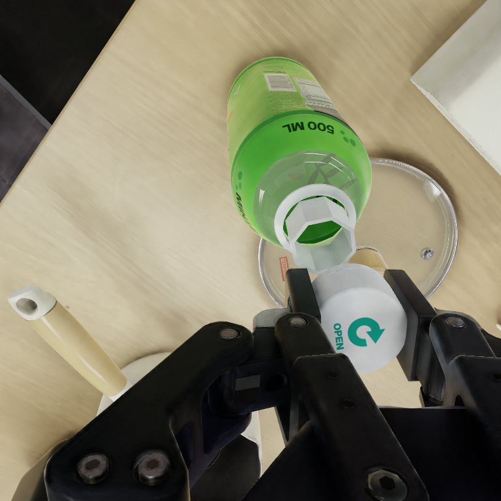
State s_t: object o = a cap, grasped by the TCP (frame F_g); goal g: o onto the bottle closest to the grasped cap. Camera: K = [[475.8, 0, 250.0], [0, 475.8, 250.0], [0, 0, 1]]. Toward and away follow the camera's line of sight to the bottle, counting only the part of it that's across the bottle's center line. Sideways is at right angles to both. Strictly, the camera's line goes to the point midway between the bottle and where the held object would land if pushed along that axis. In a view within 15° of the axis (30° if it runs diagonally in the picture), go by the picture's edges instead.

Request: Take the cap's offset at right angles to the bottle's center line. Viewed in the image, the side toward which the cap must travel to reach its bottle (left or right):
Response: Left
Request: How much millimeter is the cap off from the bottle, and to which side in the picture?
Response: 1.1 mm to the right
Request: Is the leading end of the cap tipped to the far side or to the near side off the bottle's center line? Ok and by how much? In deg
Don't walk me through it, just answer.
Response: far side, 13.0°
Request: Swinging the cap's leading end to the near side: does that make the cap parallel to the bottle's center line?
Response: yes
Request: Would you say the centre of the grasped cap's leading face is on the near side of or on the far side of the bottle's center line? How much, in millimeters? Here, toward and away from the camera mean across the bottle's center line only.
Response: far side, 12.8 mm
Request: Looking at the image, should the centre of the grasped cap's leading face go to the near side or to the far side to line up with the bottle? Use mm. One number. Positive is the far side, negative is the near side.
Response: -12.8
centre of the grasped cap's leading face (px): [347, 303]
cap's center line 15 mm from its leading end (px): [356, 323]
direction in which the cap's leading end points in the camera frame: [0.01, -0.32, 0.95]
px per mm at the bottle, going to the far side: 2.3
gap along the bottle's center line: 18.8 mm
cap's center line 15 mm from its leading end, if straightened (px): [358, 332]
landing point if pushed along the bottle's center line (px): [336, 272]
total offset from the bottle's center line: 12.9 mm
